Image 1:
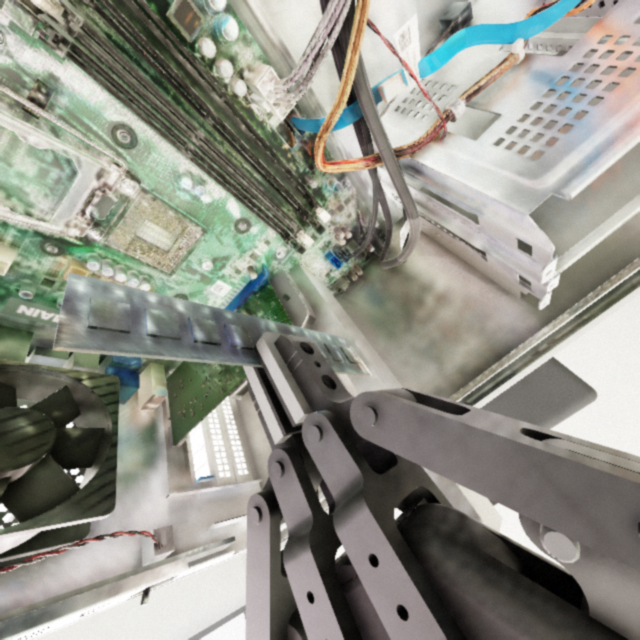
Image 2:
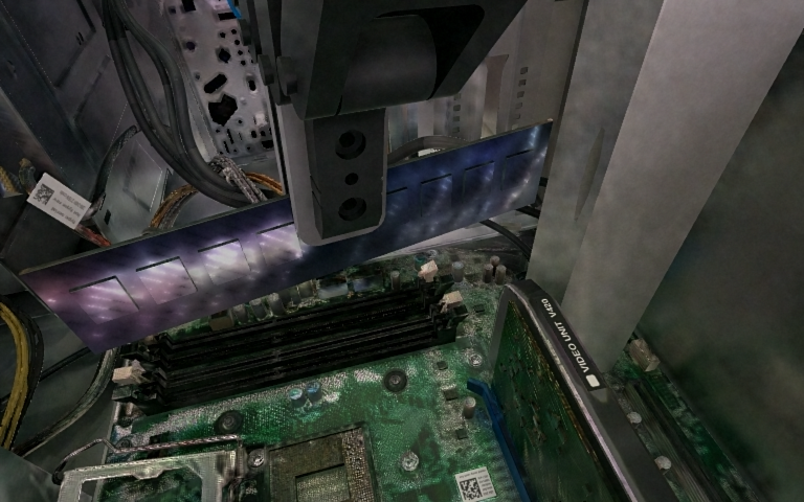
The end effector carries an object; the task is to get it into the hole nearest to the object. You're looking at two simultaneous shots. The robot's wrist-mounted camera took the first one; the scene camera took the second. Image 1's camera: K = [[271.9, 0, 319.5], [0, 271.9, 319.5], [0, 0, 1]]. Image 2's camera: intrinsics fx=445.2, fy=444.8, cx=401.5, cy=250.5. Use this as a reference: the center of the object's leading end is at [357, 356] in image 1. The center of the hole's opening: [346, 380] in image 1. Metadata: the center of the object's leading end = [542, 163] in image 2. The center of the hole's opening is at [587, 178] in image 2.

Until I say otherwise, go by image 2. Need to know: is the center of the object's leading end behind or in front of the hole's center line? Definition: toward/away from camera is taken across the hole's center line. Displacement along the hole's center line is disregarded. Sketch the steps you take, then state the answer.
Image 2: leading end at [542, 163], hole at [587, 178]
Image 1: leading end at [357, 356], hole at [346, 380]
Let g be the gap along the axis, d the offset away from image 2's camera, and s the offset downward in image 2
s ≈ -6.7 mm
In image 2 it looks 12.2 mm out along the axis: 0.85 g + 0.52 d + 0.02 s = 12.2
In image 1 it looks -15.7 mm across the axis (down is positive): -1.0 d + 0.06 s = -15.7
Solving: g = 5.2 mm, d = 15.3 mm
Answer: behind
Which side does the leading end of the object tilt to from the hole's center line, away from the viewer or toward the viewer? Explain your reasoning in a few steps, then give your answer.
If it were straight, the object would be seen about 63° from end-on
It's seen about 54° from end-on
Its back end leans 63 - 54 = 9° toward the viewer, so its leading end points away from the viewer
Answer: away
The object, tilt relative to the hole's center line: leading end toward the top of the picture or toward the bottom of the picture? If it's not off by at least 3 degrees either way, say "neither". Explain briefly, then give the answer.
Leading end at [542, 163]
50 mm back along its center line: [394, 210]
If it were straight, that would be at [384, 193]
The difference has a component of 19.0 px toward the bottom of the picture
At about 3.51 px/mm, that's 19.0 / 3.51 = 5.4 mm
Its back end leans asin(5.4 / 50) = 6° that way, so its leading end points toward the top of the picture
Answer: up
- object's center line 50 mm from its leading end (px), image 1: [297, 346]
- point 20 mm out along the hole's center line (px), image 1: [329, 374]
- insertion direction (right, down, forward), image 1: [0.56, 0.33, 0.76]
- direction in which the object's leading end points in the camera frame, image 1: [0.68, 0.19, 0.71]
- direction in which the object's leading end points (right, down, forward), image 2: [0.91, -0.32, 0.27]
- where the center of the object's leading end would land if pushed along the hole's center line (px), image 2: [556, 161]
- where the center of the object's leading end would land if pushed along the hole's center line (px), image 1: [361, 358]
